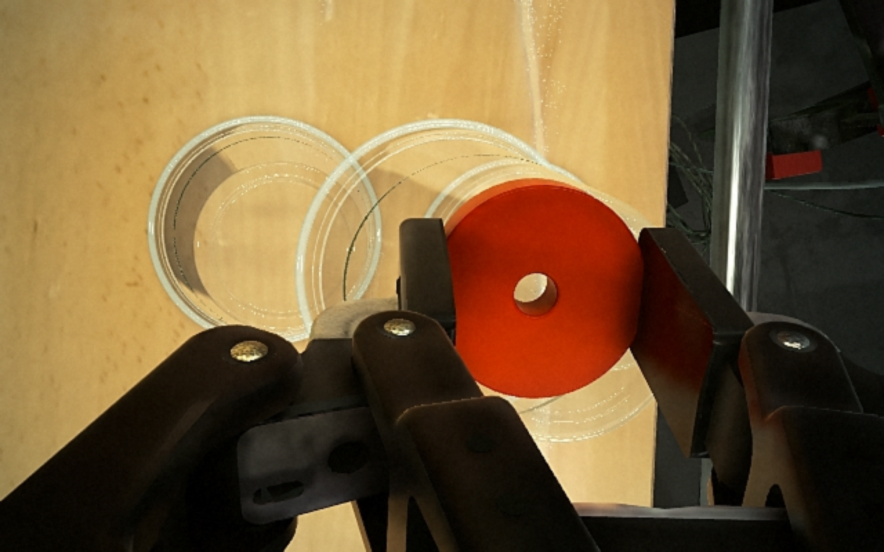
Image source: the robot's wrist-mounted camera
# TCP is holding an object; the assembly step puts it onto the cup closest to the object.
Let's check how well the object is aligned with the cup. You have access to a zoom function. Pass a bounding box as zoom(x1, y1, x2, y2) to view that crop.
zoom(150, 0, 680, 530)
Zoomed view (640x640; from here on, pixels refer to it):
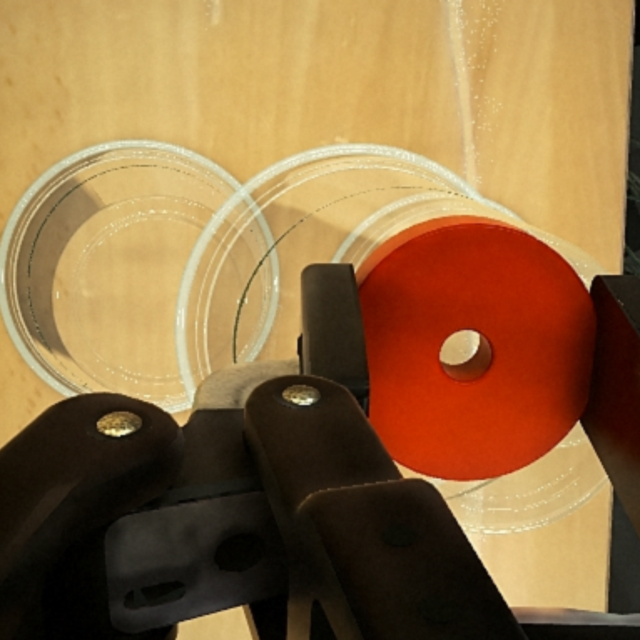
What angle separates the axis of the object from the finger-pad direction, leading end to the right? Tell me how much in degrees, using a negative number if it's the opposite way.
0
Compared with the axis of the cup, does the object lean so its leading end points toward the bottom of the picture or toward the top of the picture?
Up
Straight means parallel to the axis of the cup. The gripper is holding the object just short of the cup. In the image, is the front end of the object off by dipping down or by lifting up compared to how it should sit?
up
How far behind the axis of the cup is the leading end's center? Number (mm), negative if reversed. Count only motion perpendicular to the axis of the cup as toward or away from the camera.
-16.4
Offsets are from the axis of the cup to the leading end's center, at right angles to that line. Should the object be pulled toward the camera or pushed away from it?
pushed
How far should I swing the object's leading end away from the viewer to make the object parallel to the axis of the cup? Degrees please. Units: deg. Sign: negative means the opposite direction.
-5
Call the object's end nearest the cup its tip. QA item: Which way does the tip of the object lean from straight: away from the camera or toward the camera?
The tip leans 5° away from the camera.
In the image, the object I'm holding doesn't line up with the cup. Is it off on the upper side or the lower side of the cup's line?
upper
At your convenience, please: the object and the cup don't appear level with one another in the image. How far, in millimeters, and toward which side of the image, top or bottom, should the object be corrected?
Toward the bottom, 4.1 mm
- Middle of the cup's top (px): [502, 382]
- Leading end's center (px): [458, 339]
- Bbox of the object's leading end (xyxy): [333, 215, 582, 458]
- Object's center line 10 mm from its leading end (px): [471, 356]
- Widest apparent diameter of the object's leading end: 252 px
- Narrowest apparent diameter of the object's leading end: 240 px
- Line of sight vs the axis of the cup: 22 deg
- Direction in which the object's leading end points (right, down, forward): [-0.08, -0.22, 0.97]
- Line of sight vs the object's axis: 17 deg
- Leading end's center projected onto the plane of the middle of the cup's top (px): [421, 328]
